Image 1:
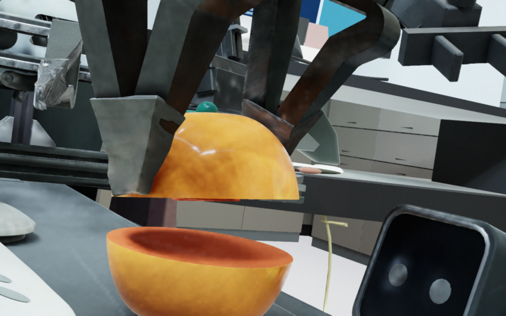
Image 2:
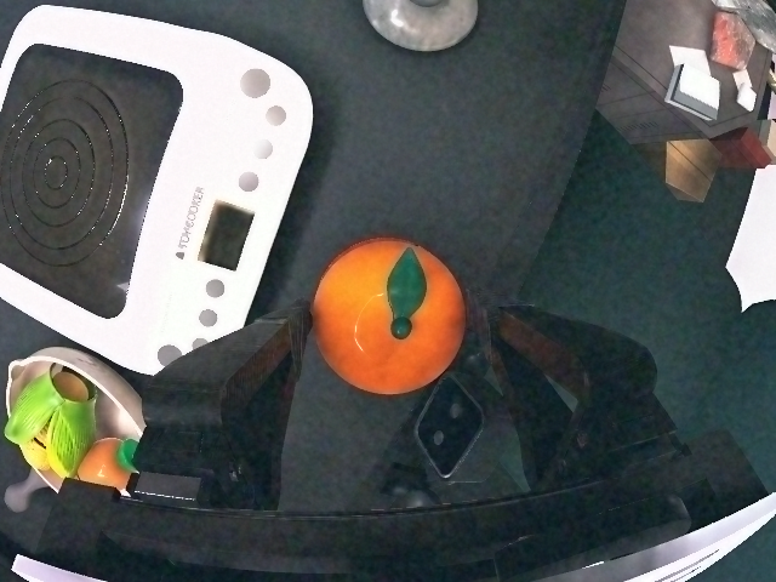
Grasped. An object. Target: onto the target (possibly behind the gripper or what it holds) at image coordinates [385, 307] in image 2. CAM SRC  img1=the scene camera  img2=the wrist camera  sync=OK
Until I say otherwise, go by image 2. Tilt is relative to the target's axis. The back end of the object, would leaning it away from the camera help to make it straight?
Yes
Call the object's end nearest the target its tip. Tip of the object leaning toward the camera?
No
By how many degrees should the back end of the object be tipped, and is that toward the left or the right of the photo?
3°, toward the left.
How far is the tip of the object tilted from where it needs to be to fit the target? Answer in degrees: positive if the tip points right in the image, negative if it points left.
-3°
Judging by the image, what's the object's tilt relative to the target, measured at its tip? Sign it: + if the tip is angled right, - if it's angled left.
-3°
